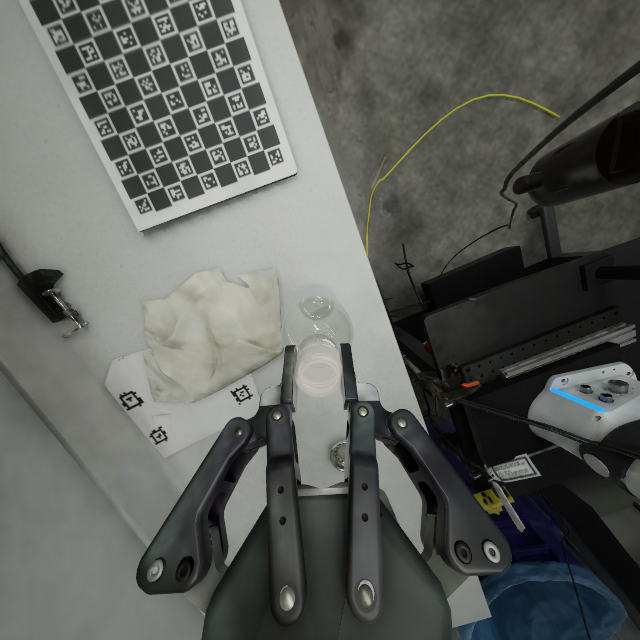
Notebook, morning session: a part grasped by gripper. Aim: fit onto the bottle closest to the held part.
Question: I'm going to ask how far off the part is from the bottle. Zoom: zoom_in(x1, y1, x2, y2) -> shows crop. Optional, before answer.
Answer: zoom_in(260, 310, 360, 410)
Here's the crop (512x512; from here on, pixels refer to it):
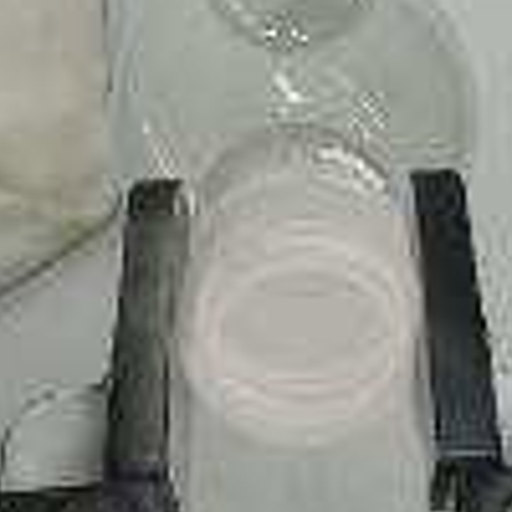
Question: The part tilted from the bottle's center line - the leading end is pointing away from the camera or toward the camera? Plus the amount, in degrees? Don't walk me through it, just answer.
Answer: toward, 6 degrees
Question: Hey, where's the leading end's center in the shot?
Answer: (300, 265)
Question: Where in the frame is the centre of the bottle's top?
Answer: (296, 228)
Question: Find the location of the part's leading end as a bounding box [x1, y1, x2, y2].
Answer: [185, 161, 414, 362]
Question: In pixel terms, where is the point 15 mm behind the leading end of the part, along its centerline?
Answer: (302, 328)
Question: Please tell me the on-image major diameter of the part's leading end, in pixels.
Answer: 229 px
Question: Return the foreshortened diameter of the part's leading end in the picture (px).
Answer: 200 px
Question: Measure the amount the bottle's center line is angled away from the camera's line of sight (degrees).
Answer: 22 degrees
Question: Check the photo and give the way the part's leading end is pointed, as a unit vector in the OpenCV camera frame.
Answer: [-0.02, -0.33, 0.94]
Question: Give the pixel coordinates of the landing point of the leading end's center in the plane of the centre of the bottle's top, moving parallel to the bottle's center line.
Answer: (299, 229)
